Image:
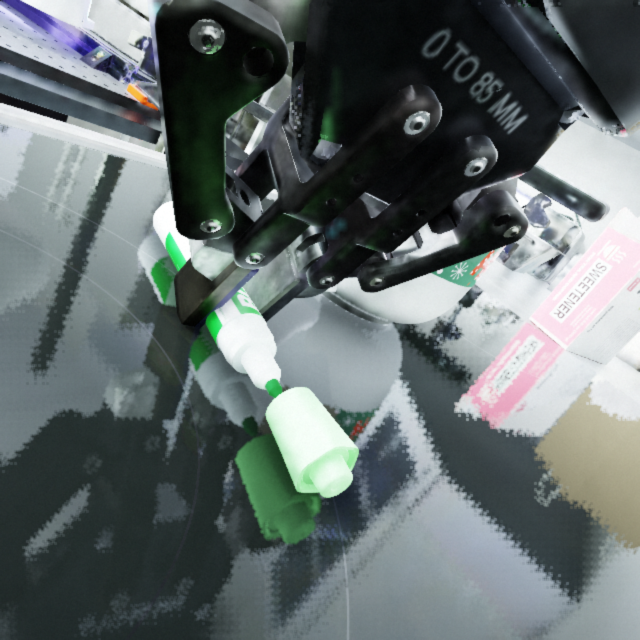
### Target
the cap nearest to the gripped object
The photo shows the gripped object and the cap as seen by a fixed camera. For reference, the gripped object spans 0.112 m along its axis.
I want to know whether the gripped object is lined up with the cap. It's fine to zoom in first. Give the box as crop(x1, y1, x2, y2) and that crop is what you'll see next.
crop(190, 310, 330, 450)
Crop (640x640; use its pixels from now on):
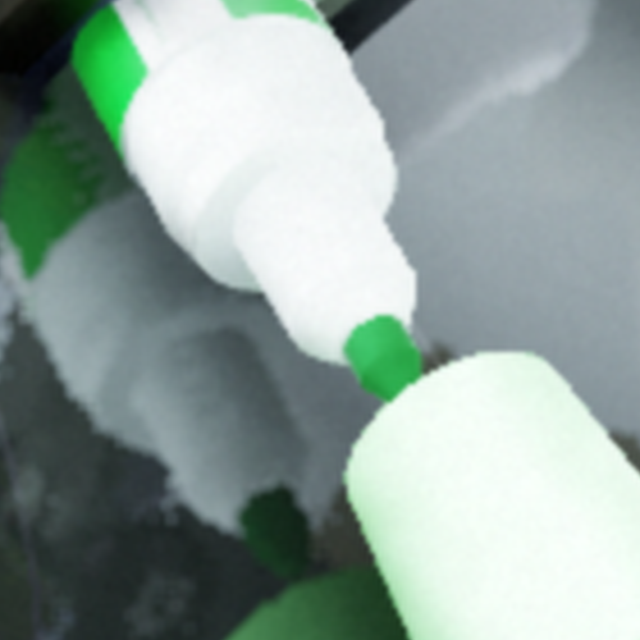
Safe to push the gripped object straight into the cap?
Yes. It's lined up and straight, so guide it straight in.
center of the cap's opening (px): (456, 439)
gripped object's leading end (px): (411, 402)
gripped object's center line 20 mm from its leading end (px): (291, 202)
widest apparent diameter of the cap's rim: 219 px
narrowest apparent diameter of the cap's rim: 123 px
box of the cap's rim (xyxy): [357, 359, 553, 516]
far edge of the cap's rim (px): (486, 491)
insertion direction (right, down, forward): [0.47, 0.60, -0.65]
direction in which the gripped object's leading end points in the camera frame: [0.47, 0.60, -0.64]
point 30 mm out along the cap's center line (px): (278, 141)
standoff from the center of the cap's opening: 4.9 mm
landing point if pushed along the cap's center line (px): (443, 457)
